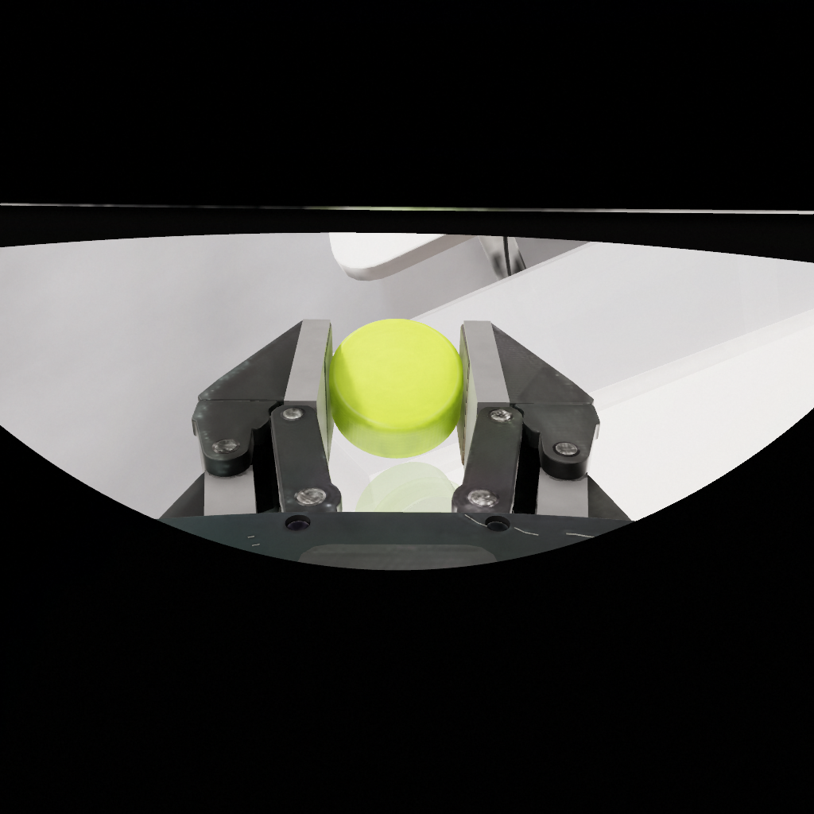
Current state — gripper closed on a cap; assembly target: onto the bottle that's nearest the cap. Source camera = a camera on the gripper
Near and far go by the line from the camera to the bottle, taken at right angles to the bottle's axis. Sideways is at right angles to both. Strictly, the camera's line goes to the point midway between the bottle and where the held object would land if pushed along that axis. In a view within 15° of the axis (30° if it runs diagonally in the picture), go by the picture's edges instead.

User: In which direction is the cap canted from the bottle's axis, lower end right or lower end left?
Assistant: Left
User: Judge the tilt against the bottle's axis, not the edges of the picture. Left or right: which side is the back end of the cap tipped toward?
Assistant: Right
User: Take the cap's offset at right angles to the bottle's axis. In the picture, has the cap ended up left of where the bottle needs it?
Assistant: No
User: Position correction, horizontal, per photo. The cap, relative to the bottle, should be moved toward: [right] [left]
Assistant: Left
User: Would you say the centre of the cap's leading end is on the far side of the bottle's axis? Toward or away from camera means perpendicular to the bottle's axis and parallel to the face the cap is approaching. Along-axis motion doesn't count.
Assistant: Yes
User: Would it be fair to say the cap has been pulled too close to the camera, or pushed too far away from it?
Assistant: pushed
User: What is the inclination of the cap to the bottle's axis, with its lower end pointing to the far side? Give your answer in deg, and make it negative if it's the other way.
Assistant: 18
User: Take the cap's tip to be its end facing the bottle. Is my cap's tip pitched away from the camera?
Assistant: Yes.
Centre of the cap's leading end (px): (396, 400)
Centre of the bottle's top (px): (403, 507)
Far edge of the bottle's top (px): (379, 473)
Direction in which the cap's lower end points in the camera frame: [-0.02, 0.52, 0.86]
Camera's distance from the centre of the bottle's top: 19.6 cm
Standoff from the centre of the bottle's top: 0.0214 m
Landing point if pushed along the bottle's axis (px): (430, 450)
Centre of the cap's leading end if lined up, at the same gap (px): (365, 460)
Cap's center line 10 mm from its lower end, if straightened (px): (378, 373)
